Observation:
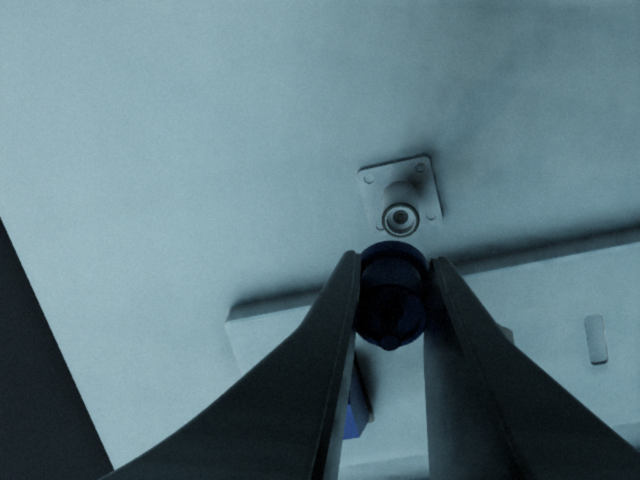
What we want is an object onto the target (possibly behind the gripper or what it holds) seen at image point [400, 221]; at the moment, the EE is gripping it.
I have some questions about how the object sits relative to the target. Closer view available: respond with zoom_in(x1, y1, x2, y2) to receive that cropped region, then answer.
zoom_in(290, 190, 500, 400)
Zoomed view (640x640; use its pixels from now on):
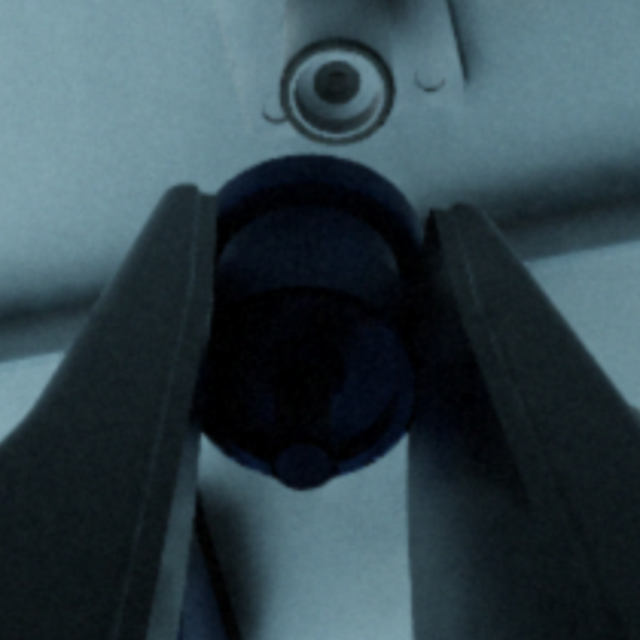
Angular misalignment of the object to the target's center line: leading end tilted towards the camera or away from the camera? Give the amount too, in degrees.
towards, 5.7°
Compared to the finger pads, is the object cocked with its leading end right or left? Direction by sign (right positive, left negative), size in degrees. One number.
+0.8
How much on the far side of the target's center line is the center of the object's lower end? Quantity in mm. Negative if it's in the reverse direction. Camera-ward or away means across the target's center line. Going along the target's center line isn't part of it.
-0.1
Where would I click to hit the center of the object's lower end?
(308, 250)
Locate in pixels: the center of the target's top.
(337, 94)
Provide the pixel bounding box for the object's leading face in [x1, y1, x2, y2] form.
[192, 148, 425, 347]
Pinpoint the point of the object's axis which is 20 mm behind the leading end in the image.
(304, 441)
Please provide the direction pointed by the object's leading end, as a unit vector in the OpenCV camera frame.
[0.09, -0.49, 0.87]
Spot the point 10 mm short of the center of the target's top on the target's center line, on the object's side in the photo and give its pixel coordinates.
(337, 149)
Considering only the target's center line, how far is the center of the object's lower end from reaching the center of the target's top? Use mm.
26.1 mm
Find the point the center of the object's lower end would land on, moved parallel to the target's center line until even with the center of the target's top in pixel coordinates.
(311, 93)
